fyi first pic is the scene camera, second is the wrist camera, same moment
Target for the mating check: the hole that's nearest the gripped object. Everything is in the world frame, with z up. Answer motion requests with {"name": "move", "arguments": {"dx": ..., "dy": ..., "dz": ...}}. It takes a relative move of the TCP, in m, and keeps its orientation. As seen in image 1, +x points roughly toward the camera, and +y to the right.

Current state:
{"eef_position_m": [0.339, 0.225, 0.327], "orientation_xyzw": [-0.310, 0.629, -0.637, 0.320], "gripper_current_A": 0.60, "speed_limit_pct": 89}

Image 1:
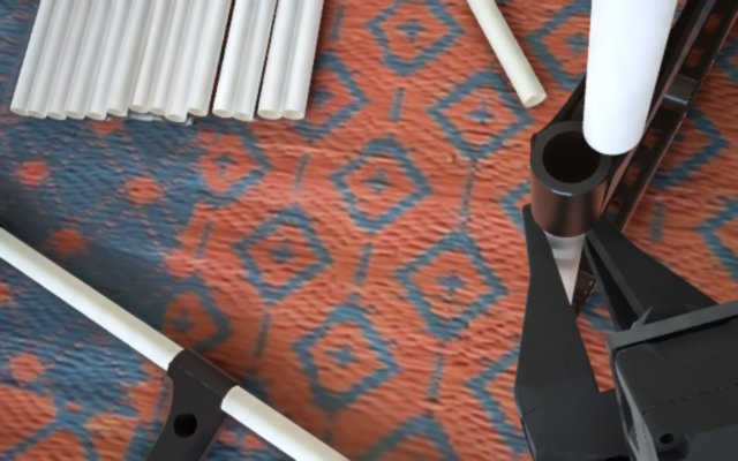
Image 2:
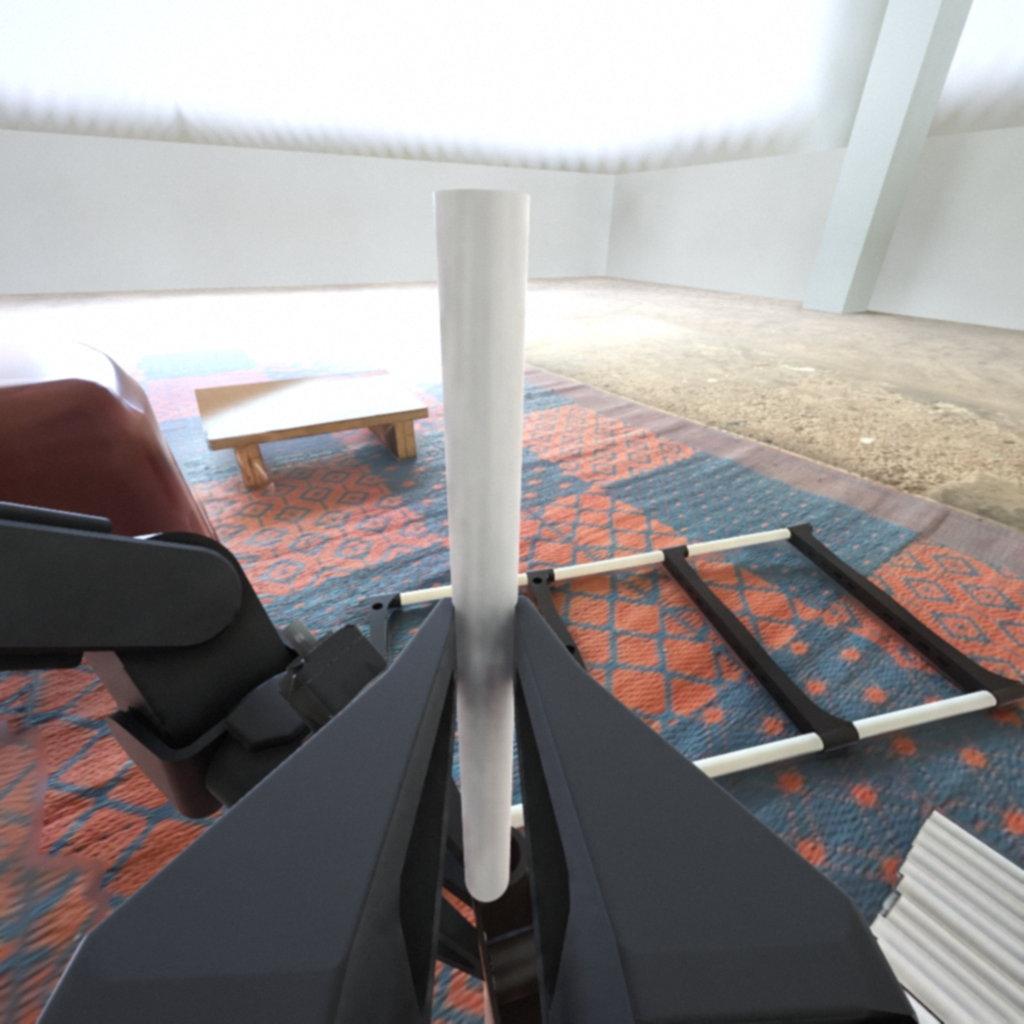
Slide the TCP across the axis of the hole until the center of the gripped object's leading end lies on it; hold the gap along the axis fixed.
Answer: {"name": "move", "arguments": {"dx": 0.005, "dy": -0.009, "dz": 0.000}}
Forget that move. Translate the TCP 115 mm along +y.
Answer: {"name": "move", "arguments": {"dx": 0.000, "dy": 0.115, "dz": 0.000}}
